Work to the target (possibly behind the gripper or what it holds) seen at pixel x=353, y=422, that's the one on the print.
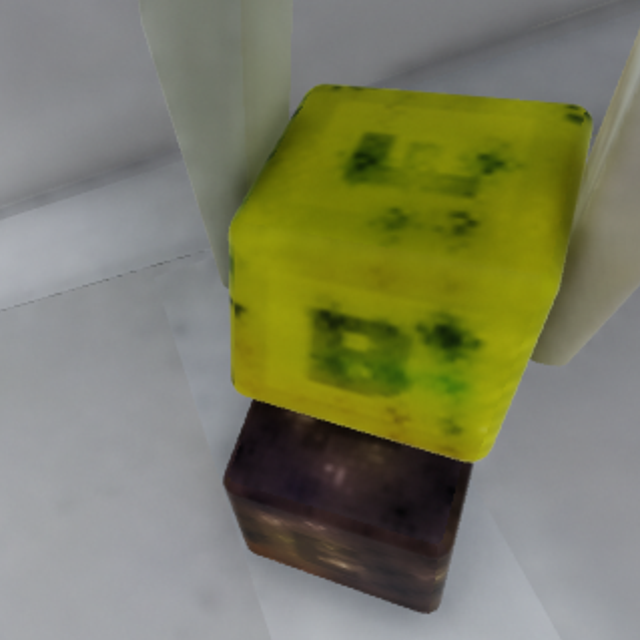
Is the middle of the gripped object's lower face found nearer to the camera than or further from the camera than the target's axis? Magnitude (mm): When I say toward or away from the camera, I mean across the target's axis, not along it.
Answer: Further, 7.0 mm
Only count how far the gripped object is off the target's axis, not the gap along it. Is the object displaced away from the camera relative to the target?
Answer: Yes
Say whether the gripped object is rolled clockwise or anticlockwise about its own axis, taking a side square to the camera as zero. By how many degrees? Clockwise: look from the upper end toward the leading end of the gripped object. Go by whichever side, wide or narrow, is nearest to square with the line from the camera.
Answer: Clockwise, 6.5°
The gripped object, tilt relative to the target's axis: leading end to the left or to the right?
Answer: Left
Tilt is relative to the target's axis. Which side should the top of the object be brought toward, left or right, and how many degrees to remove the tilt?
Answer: Left, 6.8°
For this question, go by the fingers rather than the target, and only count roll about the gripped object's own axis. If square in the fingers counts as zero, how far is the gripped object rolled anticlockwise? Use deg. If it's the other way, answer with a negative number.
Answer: 0.7
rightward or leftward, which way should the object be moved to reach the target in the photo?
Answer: leftward
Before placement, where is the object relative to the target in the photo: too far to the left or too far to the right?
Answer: It's too far to the right.
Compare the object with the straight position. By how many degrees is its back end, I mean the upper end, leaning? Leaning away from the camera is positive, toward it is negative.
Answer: +8.6°
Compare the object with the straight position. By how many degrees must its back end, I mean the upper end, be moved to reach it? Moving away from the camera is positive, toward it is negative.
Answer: -8.6°
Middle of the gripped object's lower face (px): [376, 348]
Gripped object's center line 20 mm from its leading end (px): [393, 256]
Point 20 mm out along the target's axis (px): [350, 360]
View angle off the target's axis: 27.7°
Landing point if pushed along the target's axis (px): [376, 387]
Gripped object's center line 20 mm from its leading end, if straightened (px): [376, 272]
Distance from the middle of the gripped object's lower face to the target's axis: 7.9 mm
